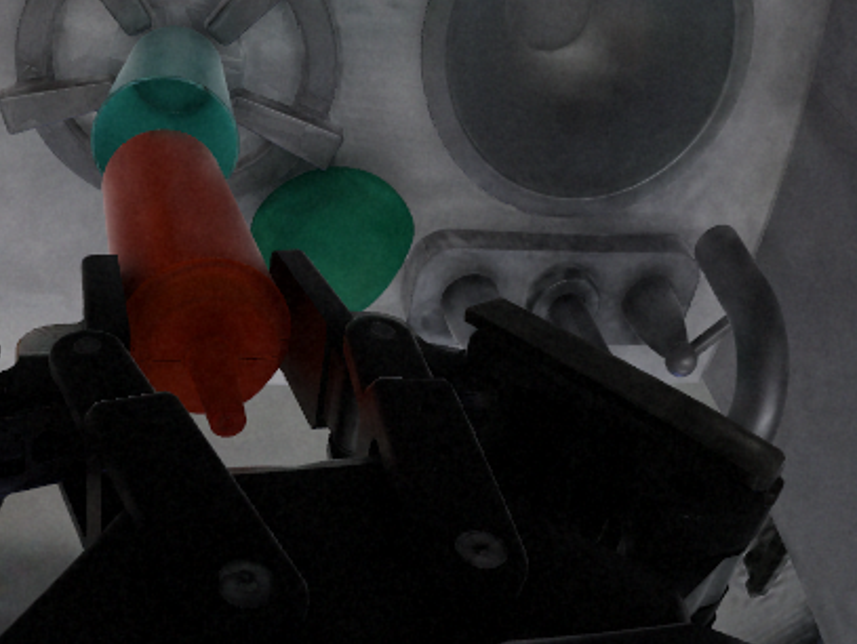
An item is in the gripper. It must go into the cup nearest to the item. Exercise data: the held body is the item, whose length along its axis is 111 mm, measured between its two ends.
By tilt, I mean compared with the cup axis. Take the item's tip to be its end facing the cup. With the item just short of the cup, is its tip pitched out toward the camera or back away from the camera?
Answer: Back away from the camera

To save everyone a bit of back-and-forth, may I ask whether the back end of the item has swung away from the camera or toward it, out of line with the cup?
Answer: Toward

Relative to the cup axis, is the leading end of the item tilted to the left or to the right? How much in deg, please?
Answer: 8 degrees left

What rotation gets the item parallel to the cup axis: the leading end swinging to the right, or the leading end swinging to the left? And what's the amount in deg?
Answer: 8 degrees right

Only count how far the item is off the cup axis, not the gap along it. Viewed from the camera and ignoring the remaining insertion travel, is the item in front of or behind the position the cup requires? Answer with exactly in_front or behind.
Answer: in_front

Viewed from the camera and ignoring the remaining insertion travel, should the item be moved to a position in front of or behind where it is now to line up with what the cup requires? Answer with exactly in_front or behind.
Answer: behind

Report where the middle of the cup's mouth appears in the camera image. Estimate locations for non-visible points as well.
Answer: [164, 145]

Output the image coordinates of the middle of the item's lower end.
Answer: [161, 185]

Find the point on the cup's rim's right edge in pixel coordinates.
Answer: [235, 155]

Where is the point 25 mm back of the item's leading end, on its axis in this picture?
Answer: [171, 219]

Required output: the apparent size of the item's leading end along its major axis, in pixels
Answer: 120

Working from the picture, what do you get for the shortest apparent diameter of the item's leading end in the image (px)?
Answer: 111

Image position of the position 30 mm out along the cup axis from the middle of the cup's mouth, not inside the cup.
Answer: [158, 190]

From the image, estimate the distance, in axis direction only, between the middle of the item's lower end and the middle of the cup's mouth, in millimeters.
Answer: 30.9

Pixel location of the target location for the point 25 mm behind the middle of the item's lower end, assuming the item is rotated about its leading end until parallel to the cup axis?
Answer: [155, 231]

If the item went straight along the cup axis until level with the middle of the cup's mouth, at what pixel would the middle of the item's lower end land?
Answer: [167, 139]
